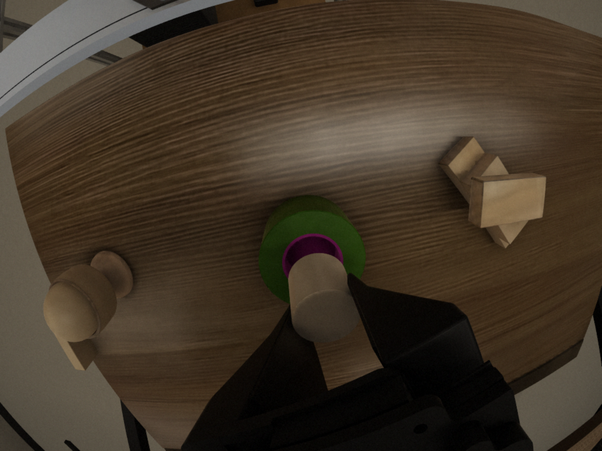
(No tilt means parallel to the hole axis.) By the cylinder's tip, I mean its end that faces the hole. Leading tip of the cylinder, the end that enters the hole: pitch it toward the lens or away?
Away
